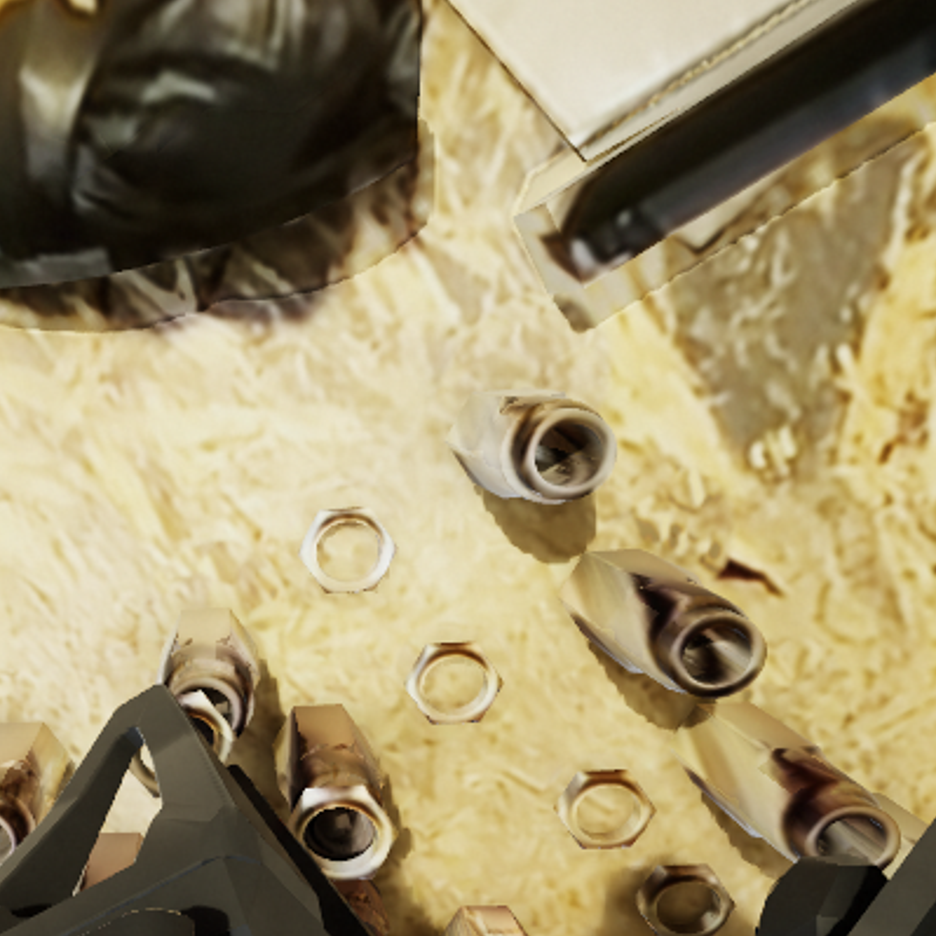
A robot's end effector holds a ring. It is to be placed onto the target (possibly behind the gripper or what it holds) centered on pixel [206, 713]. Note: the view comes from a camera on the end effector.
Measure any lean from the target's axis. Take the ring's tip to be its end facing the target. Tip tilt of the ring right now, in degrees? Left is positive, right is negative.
+16°
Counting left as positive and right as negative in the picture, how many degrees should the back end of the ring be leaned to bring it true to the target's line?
16°
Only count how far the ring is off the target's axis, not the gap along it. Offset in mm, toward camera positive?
-3.2 mm
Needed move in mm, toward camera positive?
3.2 mm
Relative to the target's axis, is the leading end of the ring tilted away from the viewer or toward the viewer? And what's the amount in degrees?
2° toward
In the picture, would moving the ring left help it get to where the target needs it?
No
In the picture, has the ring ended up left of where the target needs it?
Yes
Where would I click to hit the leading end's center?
(176, 741)
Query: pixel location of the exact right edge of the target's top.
(247, 718)
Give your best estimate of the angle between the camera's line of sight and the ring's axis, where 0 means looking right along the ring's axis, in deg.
36
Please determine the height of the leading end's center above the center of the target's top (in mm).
9.2
